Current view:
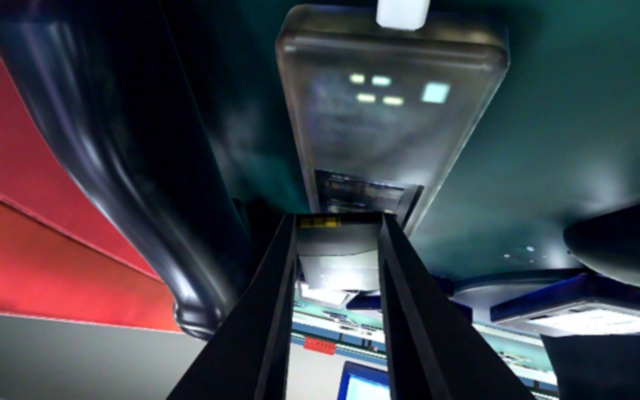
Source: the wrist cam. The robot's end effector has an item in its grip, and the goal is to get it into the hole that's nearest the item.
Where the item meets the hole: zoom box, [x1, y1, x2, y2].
[240, 80, 460, 300]
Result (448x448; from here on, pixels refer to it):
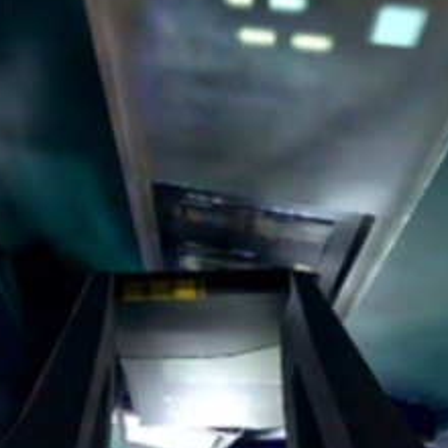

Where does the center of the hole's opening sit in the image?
[249, 270]

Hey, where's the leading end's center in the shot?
[201, 342]

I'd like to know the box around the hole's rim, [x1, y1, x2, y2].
[148, 180, 378, 333]

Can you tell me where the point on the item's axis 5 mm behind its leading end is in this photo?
[201, 363]

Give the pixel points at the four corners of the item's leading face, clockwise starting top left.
[102, 270], [294, 264], [274, 394], [135, 396]

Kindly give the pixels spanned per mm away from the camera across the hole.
2.1

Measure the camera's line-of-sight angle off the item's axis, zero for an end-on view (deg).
60.5

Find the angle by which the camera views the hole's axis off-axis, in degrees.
65.0

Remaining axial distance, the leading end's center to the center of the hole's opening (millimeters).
12.7 mm

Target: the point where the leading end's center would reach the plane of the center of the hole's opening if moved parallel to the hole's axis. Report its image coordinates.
[212, 287]

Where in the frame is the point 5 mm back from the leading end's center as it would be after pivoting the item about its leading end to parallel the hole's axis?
[196, 364]

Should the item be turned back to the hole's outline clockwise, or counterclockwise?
clockwise

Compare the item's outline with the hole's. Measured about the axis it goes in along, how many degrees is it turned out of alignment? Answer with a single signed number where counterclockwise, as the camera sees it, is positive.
+1.8 degrees

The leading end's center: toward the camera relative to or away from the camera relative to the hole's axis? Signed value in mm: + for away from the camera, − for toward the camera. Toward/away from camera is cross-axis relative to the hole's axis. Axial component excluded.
+12.4

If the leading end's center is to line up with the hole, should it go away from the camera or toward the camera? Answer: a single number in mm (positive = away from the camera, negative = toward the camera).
-12.4

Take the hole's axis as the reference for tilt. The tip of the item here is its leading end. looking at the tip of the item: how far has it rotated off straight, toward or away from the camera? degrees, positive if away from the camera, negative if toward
+12.2°

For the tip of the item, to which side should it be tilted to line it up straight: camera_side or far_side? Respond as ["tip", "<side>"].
["tip", "camera_side"]

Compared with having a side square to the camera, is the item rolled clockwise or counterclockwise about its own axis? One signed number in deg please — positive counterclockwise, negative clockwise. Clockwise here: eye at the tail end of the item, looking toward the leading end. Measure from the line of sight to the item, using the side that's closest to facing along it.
+1.0

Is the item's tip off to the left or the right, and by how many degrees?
The left, 11.4°

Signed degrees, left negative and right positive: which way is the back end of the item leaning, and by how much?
+11.4°

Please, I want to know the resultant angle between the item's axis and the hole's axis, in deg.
16.6
